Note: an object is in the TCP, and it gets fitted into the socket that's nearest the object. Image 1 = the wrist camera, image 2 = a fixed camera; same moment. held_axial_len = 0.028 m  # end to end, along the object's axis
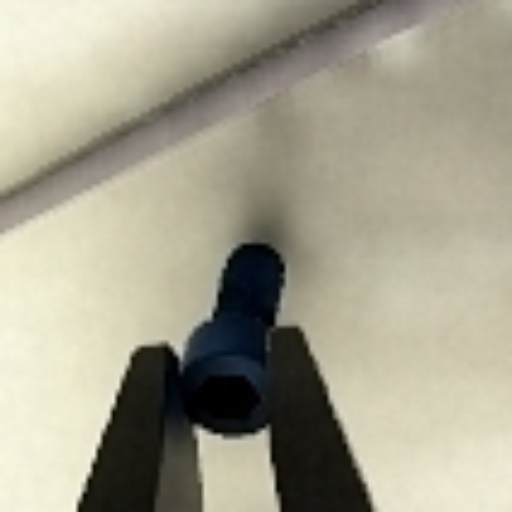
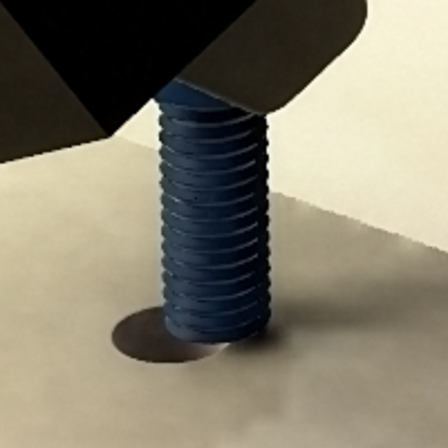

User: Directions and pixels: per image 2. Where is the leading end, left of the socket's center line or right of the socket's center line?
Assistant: right
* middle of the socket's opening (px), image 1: (252, 284)
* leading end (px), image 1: (255, 266)
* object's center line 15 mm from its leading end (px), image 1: (242, 330)
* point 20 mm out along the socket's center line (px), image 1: (234, 376)
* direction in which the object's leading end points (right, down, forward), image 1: [0.10, -0.54, 0.83]
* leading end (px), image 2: (217, 319)
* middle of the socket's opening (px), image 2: (172, 332)
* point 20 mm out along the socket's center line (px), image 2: (159, 92)
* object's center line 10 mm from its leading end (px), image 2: (214, 200)
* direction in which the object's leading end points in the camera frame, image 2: [0.00, 0.91, 0.40]
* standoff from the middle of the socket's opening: 0.0007 m
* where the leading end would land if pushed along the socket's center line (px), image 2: (217, 327)
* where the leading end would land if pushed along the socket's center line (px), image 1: (256, 264)
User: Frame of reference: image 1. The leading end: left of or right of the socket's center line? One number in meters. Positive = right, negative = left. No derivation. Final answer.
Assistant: 0.0000
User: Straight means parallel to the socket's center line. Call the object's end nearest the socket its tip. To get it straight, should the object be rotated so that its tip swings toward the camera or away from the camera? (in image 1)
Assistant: Toward the camera
